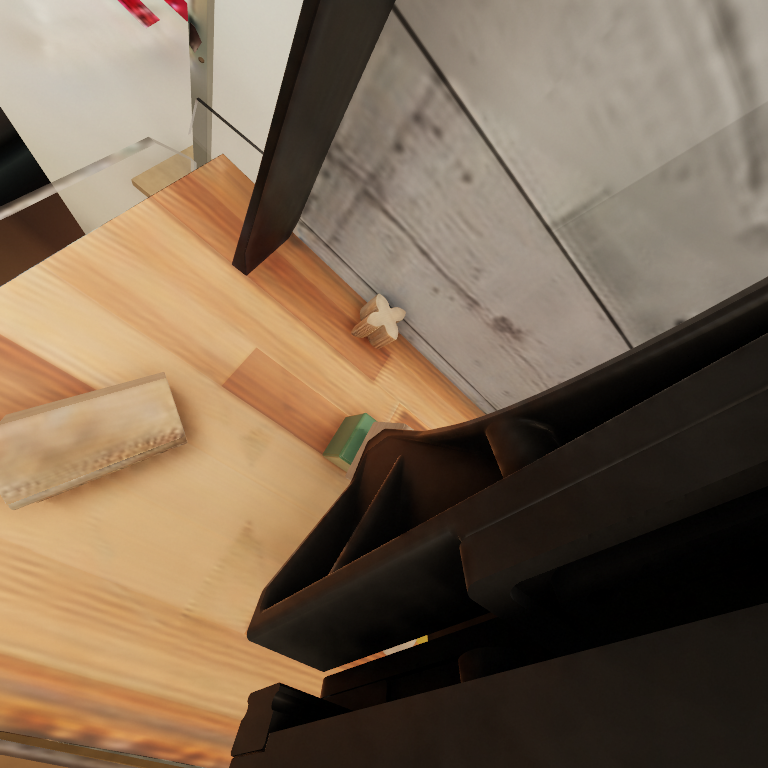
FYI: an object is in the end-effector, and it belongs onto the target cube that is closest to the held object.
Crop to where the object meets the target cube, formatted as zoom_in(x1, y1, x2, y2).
zoom_in(280, 380, 460, 560)
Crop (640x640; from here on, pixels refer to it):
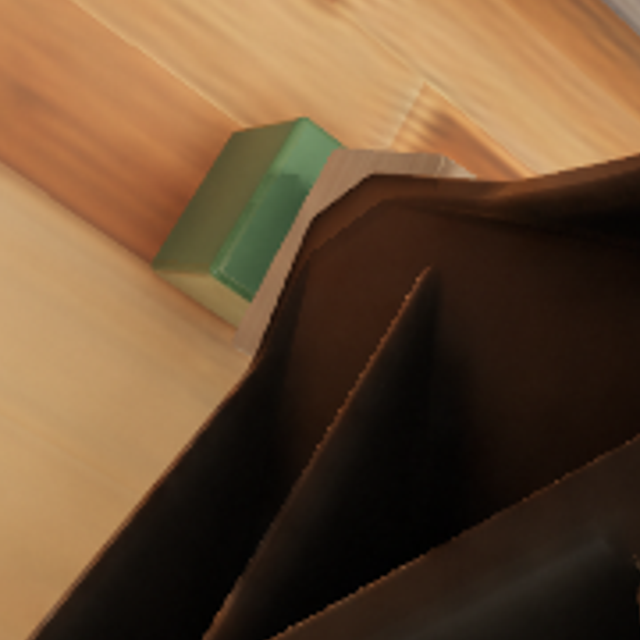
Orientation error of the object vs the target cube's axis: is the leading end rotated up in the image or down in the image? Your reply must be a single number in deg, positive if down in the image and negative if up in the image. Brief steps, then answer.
Leading end at (366, 291)
10 mm back along its center line: (402, 303)
If it were straight, that would be at (405, 296)
The difference has a component of 8.0 px down in the image
At about 7.95 px/mm, that's 8.0 / 7.95 = 1.0 mm
Its back end leans asin(1.0 / 10) = 6° that way, so its leading end points up in the image
=> -6
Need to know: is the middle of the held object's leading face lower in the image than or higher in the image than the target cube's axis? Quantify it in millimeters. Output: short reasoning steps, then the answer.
Leading end at (366, 291), target cube at (326, 238)
Gap along the axis ≈ 21.1 mm
Pushed straight on, it lands at (297, 284)
Its miss has a component of 47.6 px down in the image
Scale that way ≈ 6.52 px/mm
Offset = 47.6 / 6.52 = 7.3 mm
=> lower, 7.3 mm
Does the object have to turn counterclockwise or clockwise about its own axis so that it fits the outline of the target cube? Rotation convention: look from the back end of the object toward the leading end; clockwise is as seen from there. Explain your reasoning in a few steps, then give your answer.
Across its leading end, its midline runs from (316, 392) to (413, 197)
Matched to the target cube, that would run from (310, 388) to (419, 202)
So it's rolled about 4° counterclockwise
=> clockwise
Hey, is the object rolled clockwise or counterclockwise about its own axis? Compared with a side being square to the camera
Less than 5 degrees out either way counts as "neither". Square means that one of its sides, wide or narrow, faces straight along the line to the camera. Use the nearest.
clockwise
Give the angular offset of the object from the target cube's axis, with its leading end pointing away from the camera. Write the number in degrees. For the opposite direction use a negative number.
3
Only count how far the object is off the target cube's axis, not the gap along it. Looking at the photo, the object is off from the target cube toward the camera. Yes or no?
Yes
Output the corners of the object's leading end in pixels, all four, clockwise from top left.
(333, 145), (487, 246), (399, 436), (227, 344)
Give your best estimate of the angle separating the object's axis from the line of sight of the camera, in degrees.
29 degrees
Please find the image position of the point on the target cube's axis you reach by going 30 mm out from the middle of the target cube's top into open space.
(432, 241)
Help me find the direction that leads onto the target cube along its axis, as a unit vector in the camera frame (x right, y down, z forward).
[-0.51, 0.17, 0.84]
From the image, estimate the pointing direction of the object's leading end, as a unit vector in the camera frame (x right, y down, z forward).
[-0.47, 0.08, 0.88]
